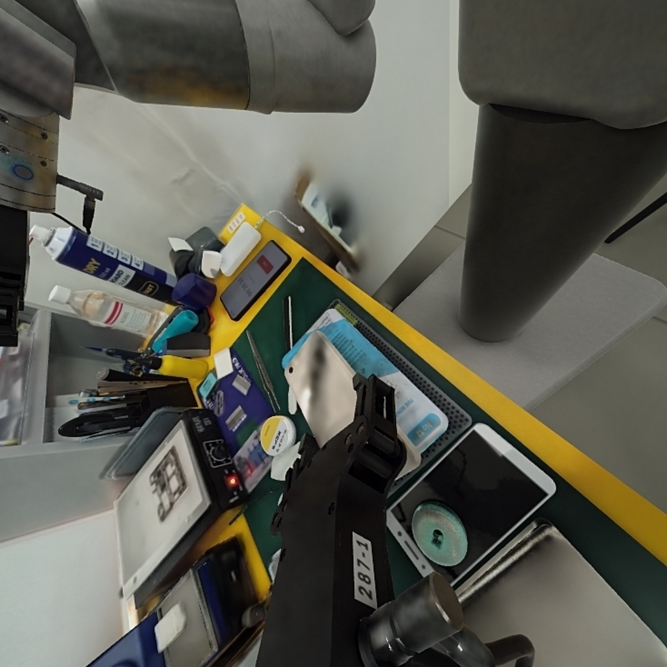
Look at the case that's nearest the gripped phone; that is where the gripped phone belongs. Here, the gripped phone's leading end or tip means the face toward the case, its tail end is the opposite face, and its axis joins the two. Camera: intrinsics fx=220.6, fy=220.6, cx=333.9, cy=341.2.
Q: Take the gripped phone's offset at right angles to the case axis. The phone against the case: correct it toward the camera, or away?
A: away
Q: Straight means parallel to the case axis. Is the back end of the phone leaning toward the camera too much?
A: No
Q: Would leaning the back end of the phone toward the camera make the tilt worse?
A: No
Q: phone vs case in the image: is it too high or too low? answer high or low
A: low
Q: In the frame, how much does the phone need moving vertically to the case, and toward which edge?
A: 18.0 mm, toward the top edge
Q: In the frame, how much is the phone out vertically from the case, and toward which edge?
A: 18.0 mm, toward the bottom edge
